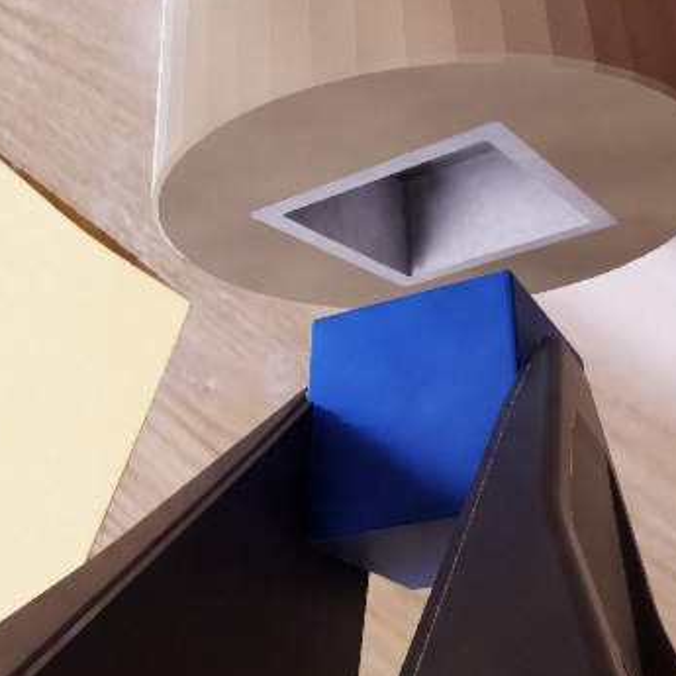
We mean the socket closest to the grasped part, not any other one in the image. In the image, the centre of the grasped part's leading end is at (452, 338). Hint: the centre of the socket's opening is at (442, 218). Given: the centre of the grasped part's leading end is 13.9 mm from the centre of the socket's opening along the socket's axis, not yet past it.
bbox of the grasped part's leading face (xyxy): [309, 265, 584, 396]
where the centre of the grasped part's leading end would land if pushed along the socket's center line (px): (443, 234)

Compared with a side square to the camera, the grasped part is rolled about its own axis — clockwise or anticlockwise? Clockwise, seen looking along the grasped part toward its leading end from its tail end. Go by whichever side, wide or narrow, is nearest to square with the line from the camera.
anticlockwise

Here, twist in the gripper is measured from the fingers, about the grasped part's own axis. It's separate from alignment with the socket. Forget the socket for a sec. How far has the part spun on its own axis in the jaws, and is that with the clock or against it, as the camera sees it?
3 degrees against the clock

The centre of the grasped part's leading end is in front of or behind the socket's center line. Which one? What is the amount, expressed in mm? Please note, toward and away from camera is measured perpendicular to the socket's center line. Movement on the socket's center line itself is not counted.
5.0 mm behind

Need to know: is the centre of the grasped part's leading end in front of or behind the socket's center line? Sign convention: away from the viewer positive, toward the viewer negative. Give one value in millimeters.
5.0

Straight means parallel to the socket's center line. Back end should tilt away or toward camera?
away

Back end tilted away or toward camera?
toward
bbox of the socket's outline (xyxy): [280, 139, 591, 277]
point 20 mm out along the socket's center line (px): (456, 378)
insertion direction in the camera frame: [-0.07, -0.90, 0.44]
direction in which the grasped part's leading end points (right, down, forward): [-0.02, -0.81, 0.59]
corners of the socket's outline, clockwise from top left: (280, 215), (486, 139), (591, 222), (409, 277)

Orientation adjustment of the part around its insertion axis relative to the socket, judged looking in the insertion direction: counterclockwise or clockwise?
counterclockwise

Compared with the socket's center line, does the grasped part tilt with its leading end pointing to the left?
no
